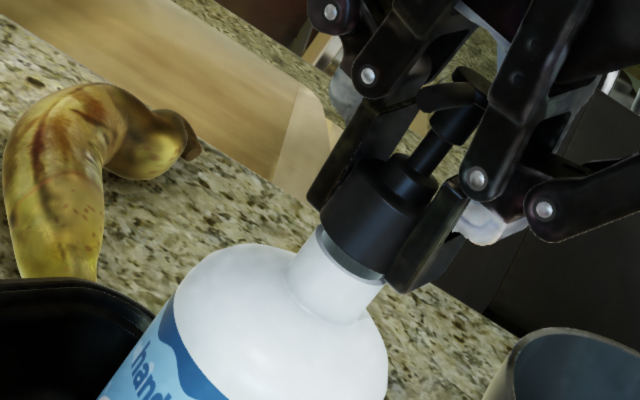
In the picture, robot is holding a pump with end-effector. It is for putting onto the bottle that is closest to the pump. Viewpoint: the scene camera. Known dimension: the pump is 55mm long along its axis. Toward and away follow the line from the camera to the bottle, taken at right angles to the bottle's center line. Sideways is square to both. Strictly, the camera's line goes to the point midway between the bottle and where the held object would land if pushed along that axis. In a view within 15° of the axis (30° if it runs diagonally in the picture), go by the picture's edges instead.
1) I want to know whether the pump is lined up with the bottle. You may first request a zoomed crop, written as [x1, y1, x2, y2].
[300, 40, 600, 340]
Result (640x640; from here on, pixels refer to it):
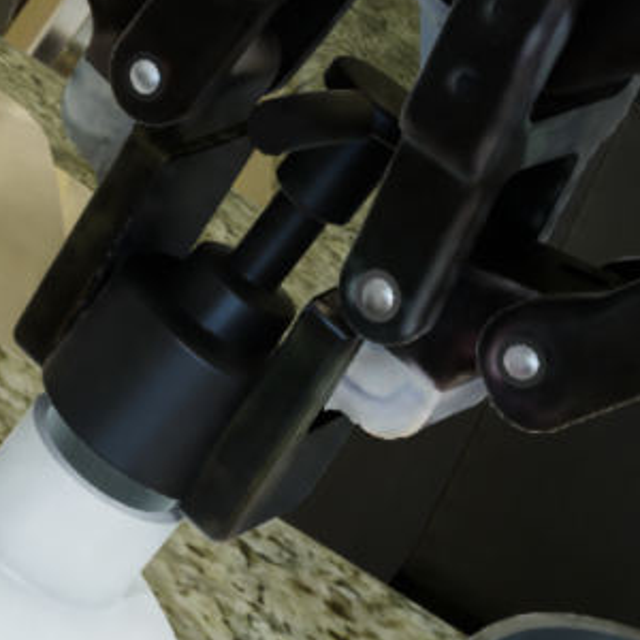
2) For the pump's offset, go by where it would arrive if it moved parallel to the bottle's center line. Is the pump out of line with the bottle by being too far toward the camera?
No
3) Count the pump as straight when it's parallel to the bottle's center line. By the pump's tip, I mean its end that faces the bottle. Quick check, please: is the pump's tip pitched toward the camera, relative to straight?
Yes
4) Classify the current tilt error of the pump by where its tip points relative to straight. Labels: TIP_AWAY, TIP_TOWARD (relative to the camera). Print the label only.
TIP_TOWARD
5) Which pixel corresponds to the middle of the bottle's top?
[112, 454]
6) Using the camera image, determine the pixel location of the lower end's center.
[129, 430]
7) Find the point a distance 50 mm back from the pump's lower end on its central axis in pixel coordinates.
[365, 126]
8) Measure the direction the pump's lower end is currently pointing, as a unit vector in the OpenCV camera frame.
[-0.56, 0.74, 0.37]
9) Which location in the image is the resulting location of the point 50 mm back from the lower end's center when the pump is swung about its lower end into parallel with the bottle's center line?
[360, 133]
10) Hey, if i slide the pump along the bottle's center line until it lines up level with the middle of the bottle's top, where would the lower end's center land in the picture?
[117, 446]
